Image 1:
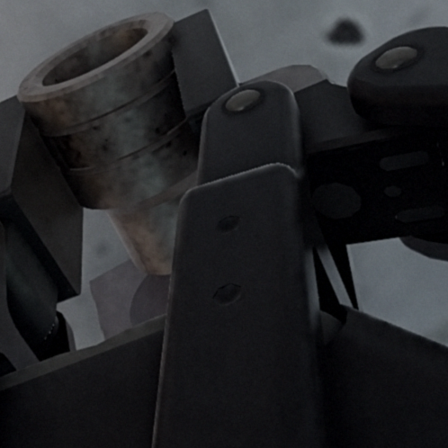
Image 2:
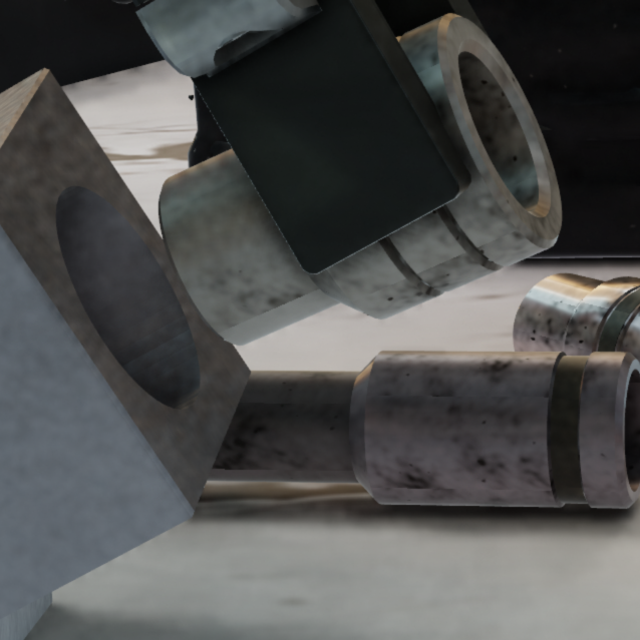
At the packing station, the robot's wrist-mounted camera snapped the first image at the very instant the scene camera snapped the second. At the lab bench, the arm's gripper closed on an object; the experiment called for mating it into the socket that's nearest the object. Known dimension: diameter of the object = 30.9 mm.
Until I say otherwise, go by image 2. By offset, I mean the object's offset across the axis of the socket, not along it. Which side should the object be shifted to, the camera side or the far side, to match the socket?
The far side, 3 mm.
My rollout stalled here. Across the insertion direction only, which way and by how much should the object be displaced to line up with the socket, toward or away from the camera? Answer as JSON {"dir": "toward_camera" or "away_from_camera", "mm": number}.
{"dir": "away_from_camera", "mm": 3}
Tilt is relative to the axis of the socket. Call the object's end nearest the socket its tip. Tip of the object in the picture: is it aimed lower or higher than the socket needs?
higher
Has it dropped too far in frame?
Yes
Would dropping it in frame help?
No
